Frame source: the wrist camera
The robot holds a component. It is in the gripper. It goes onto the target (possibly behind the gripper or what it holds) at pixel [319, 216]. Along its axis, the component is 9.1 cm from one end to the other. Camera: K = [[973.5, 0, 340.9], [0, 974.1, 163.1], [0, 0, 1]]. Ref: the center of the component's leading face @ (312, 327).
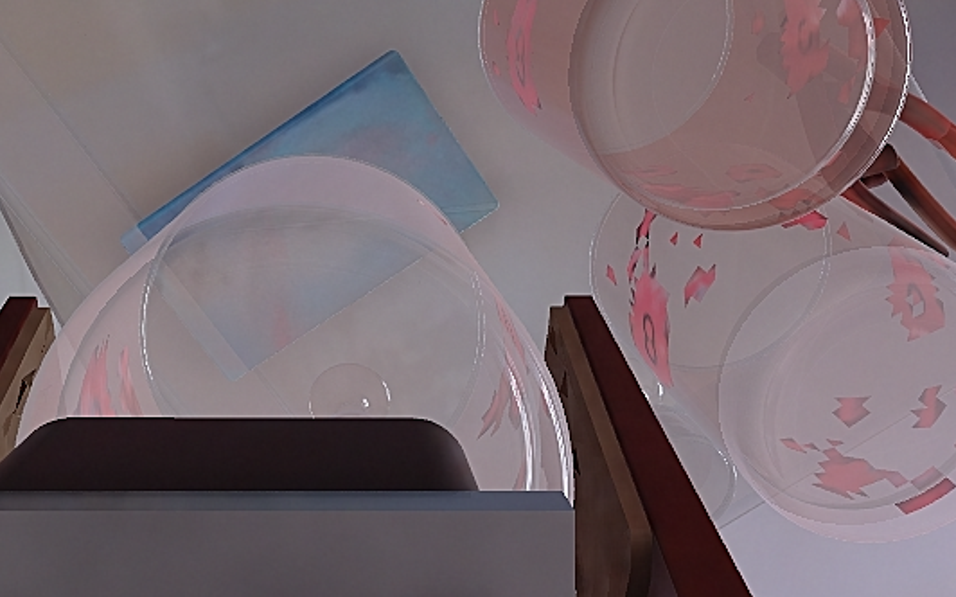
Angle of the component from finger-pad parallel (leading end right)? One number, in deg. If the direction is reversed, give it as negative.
-0.6
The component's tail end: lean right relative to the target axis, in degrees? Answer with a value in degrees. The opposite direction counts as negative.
-0.7
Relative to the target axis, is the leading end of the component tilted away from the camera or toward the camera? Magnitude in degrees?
11.3° away
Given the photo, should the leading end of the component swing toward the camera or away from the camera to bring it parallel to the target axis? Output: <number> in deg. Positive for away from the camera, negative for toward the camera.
-11.3
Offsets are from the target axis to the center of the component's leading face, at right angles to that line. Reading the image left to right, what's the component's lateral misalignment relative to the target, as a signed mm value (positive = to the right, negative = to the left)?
-0.9 mm
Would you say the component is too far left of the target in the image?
Yes
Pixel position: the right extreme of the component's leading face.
(485, 332)
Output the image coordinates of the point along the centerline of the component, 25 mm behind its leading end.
(309, 355)
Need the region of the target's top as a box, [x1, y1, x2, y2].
[134, 45, 504, 373]
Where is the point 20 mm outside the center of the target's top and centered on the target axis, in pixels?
(318, 237)
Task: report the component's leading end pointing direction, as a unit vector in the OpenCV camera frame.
[-0.01, -0.02, 1.00]
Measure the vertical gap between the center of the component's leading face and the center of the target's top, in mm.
78.1
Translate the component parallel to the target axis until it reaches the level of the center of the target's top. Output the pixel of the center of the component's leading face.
(316, 217)
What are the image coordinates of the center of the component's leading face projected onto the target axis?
(316, 325)
